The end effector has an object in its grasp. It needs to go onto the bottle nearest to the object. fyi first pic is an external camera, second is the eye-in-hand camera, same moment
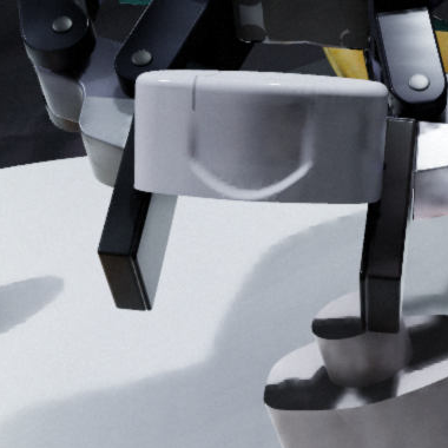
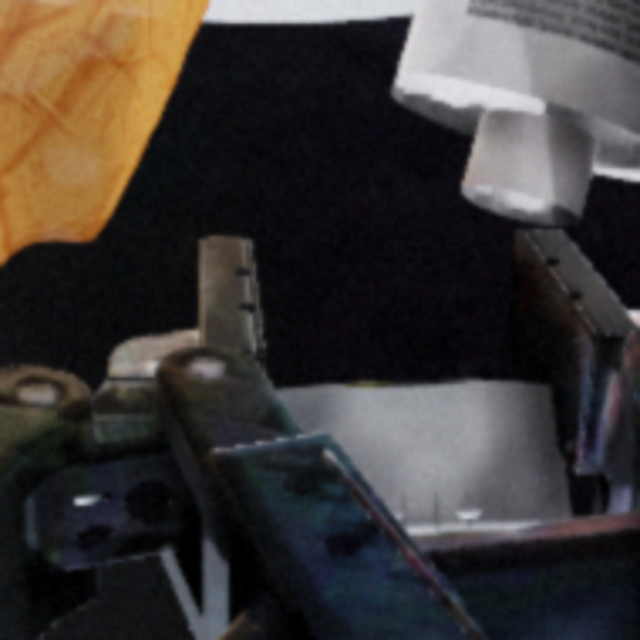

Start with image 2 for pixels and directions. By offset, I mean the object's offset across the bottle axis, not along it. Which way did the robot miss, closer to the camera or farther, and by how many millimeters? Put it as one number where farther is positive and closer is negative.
+3 mm
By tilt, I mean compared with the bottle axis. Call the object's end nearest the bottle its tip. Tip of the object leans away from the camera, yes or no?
Yes
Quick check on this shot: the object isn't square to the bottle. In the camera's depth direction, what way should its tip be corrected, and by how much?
Toward the camera, 15°
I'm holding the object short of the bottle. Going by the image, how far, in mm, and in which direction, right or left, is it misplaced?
9 mm, left
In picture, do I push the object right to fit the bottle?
Yes
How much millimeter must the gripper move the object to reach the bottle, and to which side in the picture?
9 mm to the right
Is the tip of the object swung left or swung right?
It's swung left.
